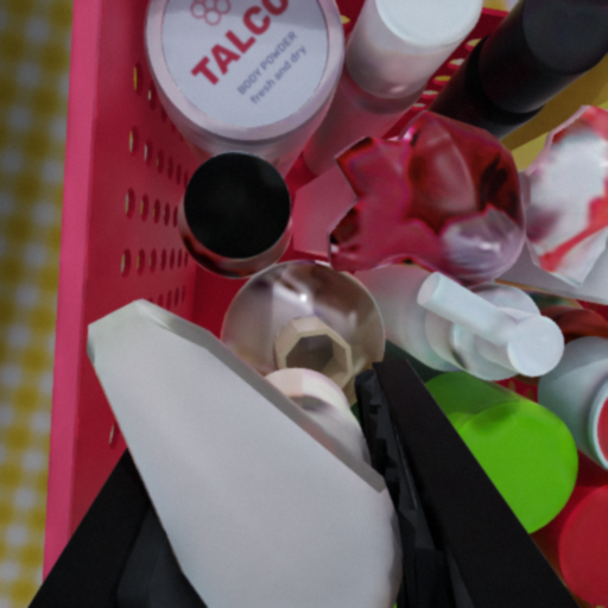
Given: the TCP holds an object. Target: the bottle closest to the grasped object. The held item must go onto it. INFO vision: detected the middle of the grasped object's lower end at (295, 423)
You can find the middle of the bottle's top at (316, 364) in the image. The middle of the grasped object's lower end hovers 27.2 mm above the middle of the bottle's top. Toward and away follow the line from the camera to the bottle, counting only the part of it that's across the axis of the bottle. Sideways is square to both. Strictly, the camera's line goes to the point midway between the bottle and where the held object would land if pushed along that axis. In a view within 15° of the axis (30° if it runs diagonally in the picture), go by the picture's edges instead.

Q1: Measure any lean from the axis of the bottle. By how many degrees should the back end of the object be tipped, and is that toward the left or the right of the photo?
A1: 5°, toward the right.
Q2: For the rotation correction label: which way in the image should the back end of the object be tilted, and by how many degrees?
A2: Right, 5°
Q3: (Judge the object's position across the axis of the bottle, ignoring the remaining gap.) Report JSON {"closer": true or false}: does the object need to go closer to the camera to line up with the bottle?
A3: {"closer": true}
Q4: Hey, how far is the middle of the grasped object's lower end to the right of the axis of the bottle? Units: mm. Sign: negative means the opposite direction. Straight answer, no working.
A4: -10.0
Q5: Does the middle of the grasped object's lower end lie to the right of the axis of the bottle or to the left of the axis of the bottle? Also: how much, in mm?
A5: left, 10.0 mm
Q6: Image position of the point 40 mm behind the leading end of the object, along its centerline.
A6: (300, 537)
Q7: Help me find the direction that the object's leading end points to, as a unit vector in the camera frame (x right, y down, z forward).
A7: [-0.03, -0.13, 0.99]
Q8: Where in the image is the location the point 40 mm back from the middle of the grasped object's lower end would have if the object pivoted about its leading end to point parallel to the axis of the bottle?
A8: (326, 531)
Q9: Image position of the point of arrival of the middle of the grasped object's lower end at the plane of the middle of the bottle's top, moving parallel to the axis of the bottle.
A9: (284, 386)
